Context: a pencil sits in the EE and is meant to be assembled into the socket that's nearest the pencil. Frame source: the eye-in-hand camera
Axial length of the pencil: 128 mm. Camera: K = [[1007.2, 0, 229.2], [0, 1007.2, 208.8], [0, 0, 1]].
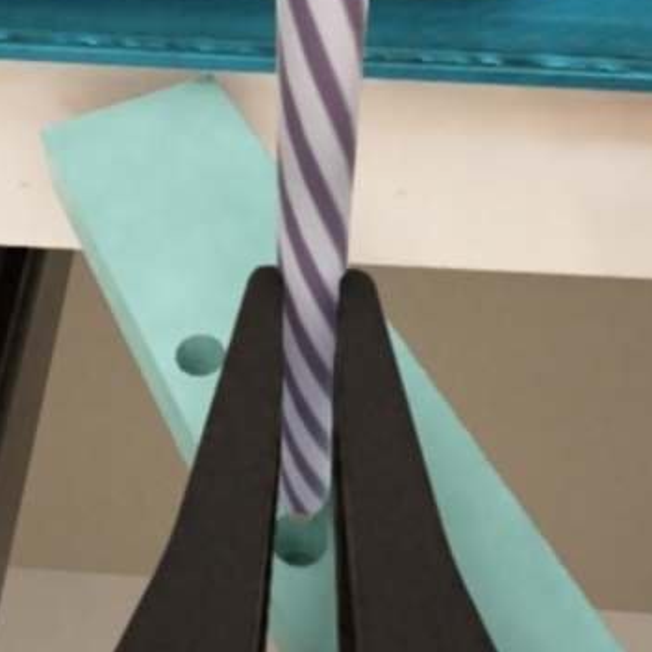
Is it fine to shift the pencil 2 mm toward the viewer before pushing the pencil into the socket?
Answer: Yes. It's already straight, so go ahead.
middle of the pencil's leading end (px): (300, 515)
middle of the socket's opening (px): (299, 538)
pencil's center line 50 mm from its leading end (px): (307, 326)
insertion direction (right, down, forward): [0.03, 0.67, 0.74]
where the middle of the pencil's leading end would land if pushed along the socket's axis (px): (299, 527)
